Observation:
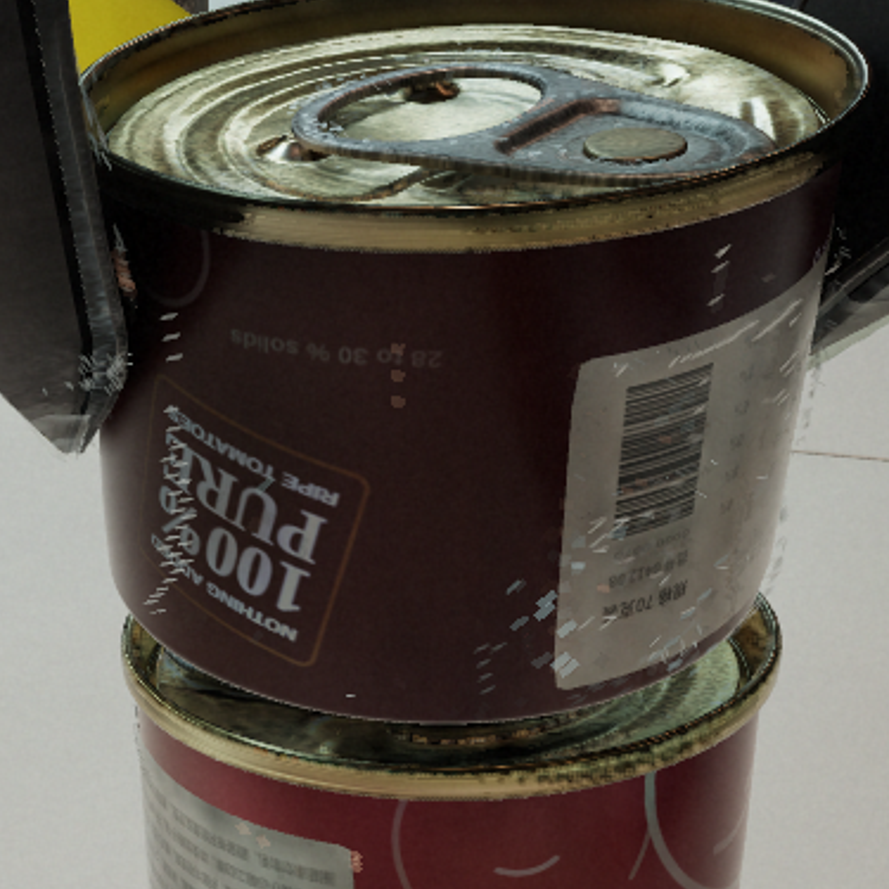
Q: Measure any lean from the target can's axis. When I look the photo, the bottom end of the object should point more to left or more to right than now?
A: right
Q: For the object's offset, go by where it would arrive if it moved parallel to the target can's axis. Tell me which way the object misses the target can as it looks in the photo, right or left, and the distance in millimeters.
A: Left, 0.6 millimeters
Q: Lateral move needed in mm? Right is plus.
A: 0.6 mm
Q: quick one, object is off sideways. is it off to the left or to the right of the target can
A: to the left
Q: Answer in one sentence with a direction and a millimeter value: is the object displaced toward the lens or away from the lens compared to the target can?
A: It is displaced 2.9 mm toward the lens.
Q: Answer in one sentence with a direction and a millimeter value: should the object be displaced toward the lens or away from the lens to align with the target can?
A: It should be displaced 2.9 mm away from the lens.
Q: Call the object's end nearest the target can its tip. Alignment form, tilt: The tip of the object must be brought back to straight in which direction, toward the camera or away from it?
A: The tip must be brought back 8° toward the camera.
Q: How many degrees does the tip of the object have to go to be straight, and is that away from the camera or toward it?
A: 8°, toward the camera
